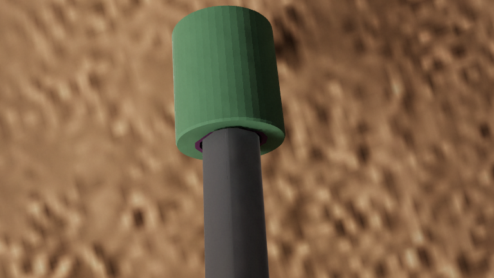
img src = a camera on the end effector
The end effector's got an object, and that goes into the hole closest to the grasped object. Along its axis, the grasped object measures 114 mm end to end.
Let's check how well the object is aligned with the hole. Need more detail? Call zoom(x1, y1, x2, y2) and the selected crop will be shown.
zoom(140, 48, 370, 278)
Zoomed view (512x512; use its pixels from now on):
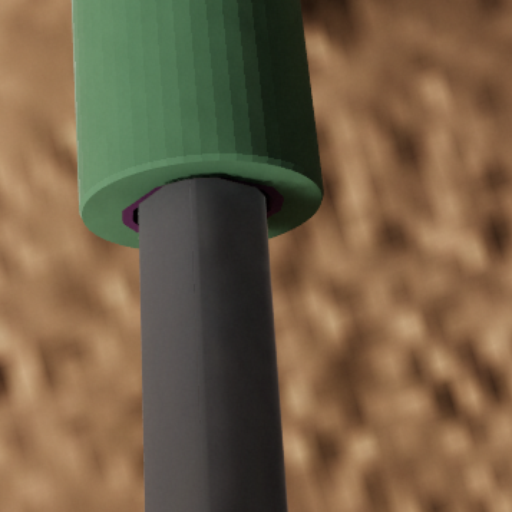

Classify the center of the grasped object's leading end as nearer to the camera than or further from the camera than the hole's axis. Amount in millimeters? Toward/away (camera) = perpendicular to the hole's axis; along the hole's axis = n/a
Nearer, 3.2 mm
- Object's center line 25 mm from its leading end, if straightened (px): (222, 465)
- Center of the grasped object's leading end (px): (201, 206)

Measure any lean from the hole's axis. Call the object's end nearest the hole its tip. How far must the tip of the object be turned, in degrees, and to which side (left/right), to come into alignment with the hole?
2 degrees, left

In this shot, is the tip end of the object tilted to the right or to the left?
It's tilted to the right.

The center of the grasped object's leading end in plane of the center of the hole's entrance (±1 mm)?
Yes
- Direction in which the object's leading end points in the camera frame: [-0.06, -0.91, 0.42]
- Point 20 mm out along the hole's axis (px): (218, 408)
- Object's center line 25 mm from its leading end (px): (213, 463)
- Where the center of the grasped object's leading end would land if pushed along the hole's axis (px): (200, 198)
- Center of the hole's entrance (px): (202, 210)
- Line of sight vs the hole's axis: 68°
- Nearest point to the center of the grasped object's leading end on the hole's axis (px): (203, 218)

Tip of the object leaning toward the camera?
No
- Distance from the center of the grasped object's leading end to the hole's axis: 3.2 mm
